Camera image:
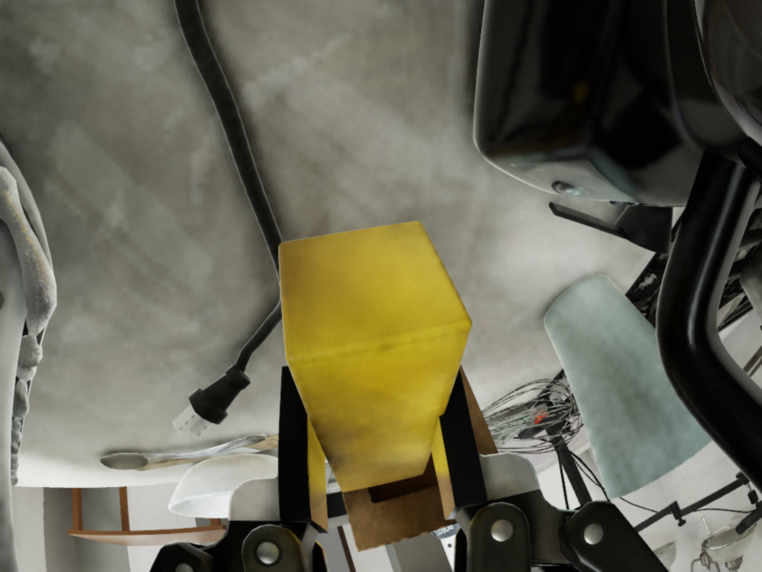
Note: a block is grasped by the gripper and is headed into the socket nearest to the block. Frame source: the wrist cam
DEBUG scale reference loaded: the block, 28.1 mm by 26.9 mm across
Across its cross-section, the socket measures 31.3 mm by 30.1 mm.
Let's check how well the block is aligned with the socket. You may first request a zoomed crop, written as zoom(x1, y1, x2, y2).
zoom(220, 182, 610, 572)
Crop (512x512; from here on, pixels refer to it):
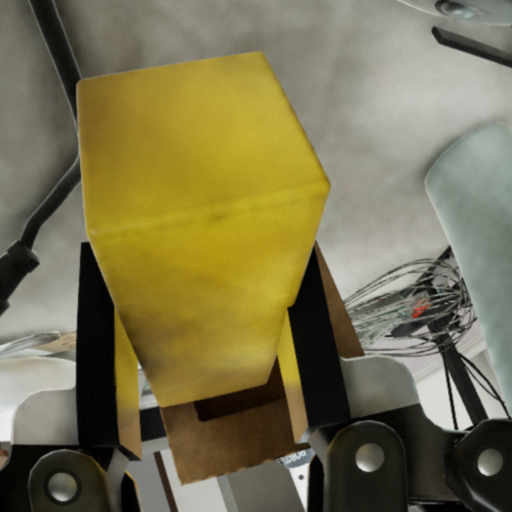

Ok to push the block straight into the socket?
No. Swing the block's back end 5° down in the image, pivoting on its leading end. Roll it 2° counterclockwise, as seen from its back end. Move the block 10 mm right. Then push it straight in.

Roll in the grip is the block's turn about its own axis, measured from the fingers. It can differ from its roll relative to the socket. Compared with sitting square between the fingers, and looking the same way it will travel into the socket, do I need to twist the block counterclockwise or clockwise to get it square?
clockwise
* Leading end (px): [202, 350]
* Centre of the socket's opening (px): [239, 356]
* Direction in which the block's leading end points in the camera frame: [0.00, 0.69, 0.72]

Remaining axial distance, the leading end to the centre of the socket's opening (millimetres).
Unclear from nearly end-on: roughly 2 to 17 mm. A look from the side would help.
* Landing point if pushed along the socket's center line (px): [203, 357]
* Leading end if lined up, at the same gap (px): [240, 349]
